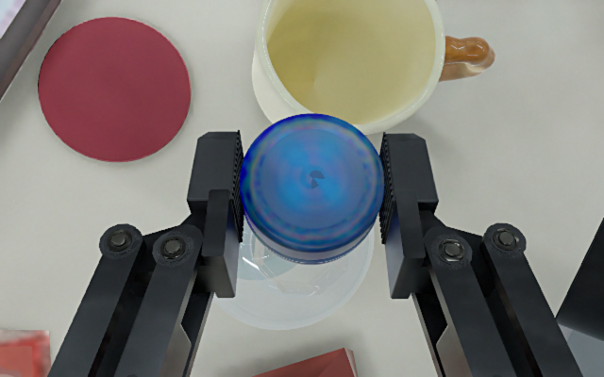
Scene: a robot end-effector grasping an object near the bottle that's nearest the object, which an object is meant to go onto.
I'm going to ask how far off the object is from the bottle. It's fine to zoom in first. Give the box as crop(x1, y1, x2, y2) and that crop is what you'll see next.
crop(150, 20, 480, 350)
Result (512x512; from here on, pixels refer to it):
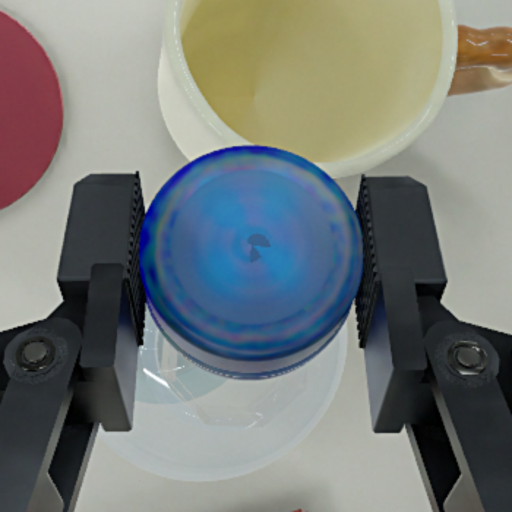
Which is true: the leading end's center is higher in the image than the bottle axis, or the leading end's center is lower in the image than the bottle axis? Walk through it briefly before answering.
Leading end at (248, 279), bottle at (240, 355)
Gap along the axis ≈ 15.1 mm
Pushed straight on, it lands at (231, 278)
Its miss has a component of 77.4 px toward the top of the picture
Scale that way ≈ 5.8 px/mm
Offset = 77.4 / 5.8 = 13.3 mm
Final answer: Higher
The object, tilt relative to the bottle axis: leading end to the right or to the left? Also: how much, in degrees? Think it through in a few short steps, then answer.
Leading end at (248, 279)
10 mm back along its center line: (250, 260)
If it were straight, that would be at (261, 280)
The difference has a component of 10.3 px to the left
At about 6.91 px/mm, that's 10.3 / 6.91 = 1.5 mm
Its rear end leans asin(1.5 / 10) = 9° that way, so its leading end points to the right
Final answer: 9 degrees right
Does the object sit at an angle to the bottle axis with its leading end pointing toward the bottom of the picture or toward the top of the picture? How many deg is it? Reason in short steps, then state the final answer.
Leading end at (248, 279)
10 mm back along its center line: (250, 260)
If it were straight, that would be at (261, 280)
The difference has a component of 19.9 px toward the top of the picture
At about 7.05 px/mm, that's 19.9 / 7.05 = 2.8 mm
Its rear end leans asin(2.8 / 10) = 16° that way, so its leading end points toward the bottom of the picture
Final answer: 16 degrees down
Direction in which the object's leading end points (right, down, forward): [-0.01, 0.29, 0.96]
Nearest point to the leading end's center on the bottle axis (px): (257, 366)
